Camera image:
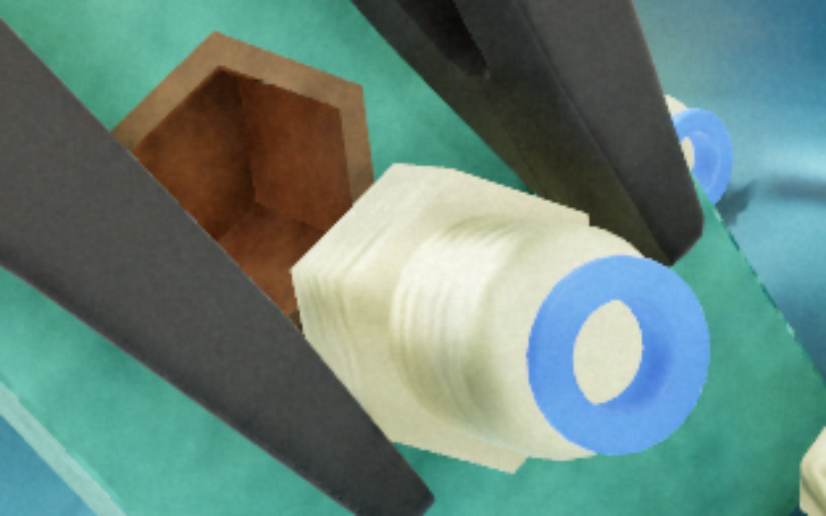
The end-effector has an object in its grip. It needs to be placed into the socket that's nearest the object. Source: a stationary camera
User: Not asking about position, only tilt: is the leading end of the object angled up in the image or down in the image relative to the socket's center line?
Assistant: down

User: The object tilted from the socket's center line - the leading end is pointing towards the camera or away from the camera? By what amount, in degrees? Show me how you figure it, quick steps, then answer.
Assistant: If it were straight, the object would be seen about 36° from end-on
It's seen about 25° from end-on
Its tail end leans 36 - 25 = 11° towards the camera, so its leading end points away from the camera
Final answer: away, 11°

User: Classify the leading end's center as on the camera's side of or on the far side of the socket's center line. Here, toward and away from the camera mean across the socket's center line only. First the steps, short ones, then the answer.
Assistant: Leading end at (420, 308), socket at (240, 208)
Gap along the axis ≈ 19.6 mm
Pushed straight in, it lands at (271, 242)
Its miss has a component of 42.3 px away from the camera
Scale that way ≈ 12.32 px/mm
Offset = 42.3 / 12.32 = 3.4 mm
Final answer: far side
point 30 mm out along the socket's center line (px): (480, 311)
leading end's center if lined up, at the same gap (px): (387, 271)
